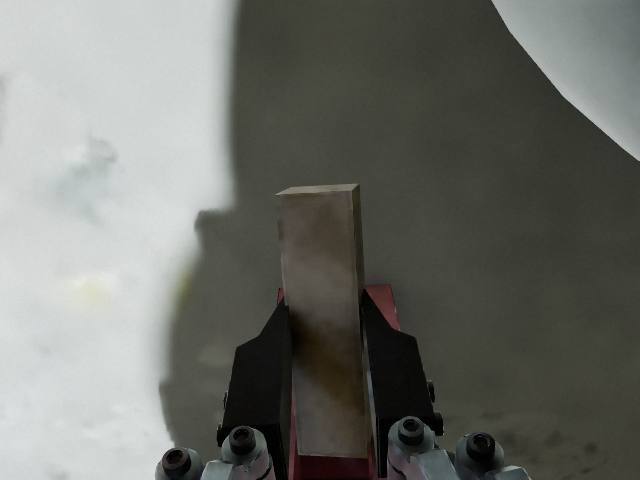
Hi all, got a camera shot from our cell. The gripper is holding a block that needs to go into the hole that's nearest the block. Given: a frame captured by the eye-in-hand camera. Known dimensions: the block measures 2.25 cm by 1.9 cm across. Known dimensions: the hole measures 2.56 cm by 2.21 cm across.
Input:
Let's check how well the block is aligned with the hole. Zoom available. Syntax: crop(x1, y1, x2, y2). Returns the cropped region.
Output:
crop(150, 110, 520, 480)
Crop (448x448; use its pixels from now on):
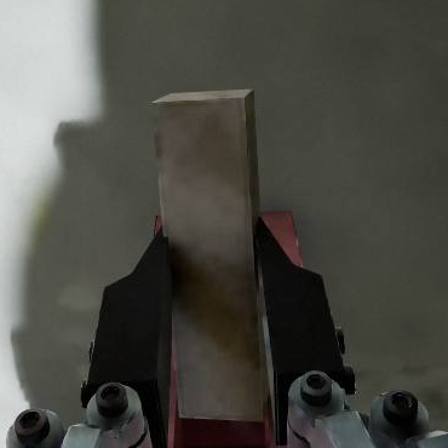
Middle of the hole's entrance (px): (221, 412)
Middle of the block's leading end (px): (226, 399)
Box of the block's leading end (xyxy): [178, 378, 270, 422]
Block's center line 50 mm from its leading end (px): (214, 225)
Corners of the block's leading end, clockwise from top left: (193, 378), (270, 381), (263, 422), (178, 418)
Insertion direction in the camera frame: [0.05, 0.88, 0.48]
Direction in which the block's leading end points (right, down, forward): [0.07, 0.98, 0.20]
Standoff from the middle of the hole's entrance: 4.4 mm
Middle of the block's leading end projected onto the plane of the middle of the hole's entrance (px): (226, 410)
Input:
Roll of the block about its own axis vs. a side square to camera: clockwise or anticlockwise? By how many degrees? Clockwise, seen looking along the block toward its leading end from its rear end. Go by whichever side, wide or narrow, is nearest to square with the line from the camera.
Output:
Clockwise, 11.1 degrees
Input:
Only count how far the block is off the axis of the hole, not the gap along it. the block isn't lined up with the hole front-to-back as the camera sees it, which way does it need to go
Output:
forward, toward the camera
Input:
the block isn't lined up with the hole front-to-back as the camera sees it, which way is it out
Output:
back, away from the camera
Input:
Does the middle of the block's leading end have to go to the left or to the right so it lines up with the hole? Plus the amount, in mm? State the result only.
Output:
Left, 1.6 mm
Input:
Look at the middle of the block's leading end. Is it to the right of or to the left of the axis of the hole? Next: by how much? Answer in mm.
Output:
Right, 1.6 mm
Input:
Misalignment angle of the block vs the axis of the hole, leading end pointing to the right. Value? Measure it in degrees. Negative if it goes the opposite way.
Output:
+1.1
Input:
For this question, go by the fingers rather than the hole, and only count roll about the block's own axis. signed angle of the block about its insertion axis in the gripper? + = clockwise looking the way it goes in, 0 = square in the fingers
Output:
+9.8°
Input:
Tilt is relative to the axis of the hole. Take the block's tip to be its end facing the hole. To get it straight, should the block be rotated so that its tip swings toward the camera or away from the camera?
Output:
Away from the camera
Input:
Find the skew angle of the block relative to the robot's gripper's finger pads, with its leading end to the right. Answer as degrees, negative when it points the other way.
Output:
+0.1
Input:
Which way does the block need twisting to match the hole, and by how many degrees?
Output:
Counterclockwise, 9.1°
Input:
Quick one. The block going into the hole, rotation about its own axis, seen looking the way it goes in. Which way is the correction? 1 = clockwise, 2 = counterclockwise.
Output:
2
